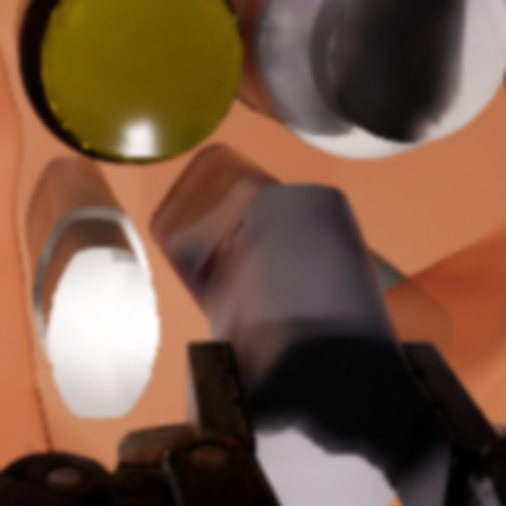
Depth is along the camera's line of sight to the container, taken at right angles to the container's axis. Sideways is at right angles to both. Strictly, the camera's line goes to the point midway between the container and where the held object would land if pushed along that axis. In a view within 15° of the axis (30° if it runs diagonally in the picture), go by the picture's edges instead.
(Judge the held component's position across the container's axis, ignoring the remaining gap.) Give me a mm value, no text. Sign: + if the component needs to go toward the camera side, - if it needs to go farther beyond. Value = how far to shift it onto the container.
-2.6

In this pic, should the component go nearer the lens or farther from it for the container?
Farther

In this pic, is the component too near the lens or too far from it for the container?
Too near

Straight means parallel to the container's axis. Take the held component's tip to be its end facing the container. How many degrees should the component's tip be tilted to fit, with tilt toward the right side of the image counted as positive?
-13°

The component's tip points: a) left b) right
b

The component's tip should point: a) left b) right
a

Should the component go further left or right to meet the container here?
left

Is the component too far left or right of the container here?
right

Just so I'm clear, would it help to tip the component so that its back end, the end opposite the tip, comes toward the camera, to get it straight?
Yes
